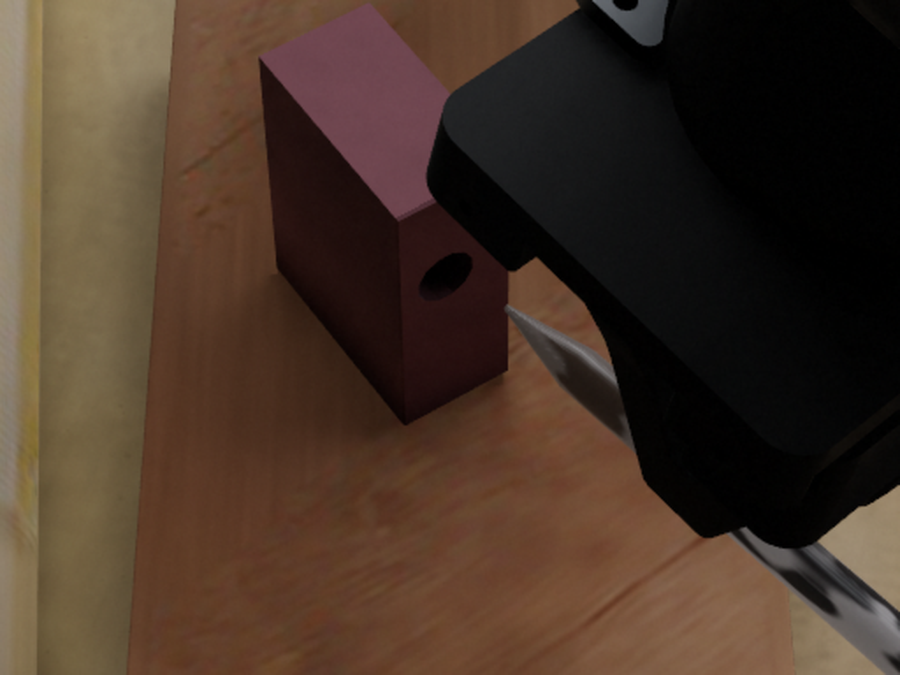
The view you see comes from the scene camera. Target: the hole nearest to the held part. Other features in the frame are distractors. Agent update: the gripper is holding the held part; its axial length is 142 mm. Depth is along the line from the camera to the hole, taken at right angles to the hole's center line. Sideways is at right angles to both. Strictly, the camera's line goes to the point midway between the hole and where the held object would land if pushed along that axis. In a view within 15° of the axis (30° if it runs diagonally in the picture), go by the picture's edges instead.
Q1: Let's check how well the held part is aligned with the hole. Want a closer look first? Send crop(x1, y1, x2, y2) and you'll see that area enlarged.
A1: crop(320, 60, 690, 430)
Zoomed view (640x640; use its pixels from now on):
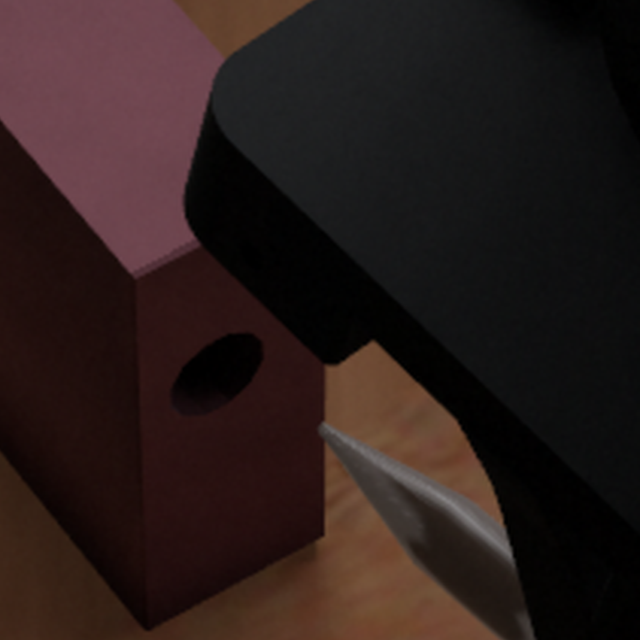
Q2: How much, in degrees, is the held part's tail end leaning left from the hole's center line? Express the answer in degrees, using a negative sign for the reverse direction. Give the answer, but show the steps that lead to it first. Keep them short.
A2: Leading end at [321, 426]
20 mm back along its center line: [475, 560]
If it were straight, that would be at [445, 572]
The difference has a component of 30.5 px right
At about 11.09 px/mm, that's 30.5 / 11.09 = 2.8 mm
Its tail end leans asin(2.8 / 20) = 8° that way, so its leading end points left
Answer: -8
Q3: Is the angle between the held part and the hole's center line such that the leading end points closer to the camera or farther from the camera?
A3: closer
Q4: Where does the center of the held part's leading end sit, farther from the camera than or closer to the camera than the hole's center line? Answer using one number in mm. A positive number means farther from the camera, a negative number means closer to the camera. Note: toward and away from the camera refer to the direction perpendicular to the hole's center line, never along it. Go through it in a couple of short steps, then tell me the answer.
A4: Leading end at [321, 426], hole at [217, 374]
Gap along the axis ≈ 15.1 mm
Pushed straight in, it lands at [230, 320]
Its miss has a component of 33.1 px closer to the camera
Scale that way ≈ 5.61 px/mm
Offset = 33.1 / 5.61 = 5.9 mm
Answer: -5.9
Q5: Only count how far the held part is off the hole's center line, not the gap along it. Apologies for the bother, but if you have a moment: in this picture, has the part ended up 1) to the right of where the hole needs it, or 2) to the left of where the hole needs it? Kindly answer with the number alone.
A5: 1
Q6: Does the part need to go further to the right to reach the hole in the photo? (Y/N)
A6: N
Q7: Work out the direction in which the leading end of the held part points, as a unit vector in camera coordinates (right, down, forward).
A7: [-0.69, -0.61, 0.39]
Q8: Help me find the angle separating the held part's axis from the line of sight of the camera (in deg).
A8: 68
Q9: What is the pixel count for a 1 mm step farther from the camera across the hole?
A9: 5.6
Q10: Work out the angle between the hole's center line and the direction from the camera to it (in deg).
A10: 58
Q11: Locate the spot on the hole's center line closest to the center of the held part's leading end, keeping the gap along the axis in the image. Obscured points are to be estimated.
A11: [306, 480]
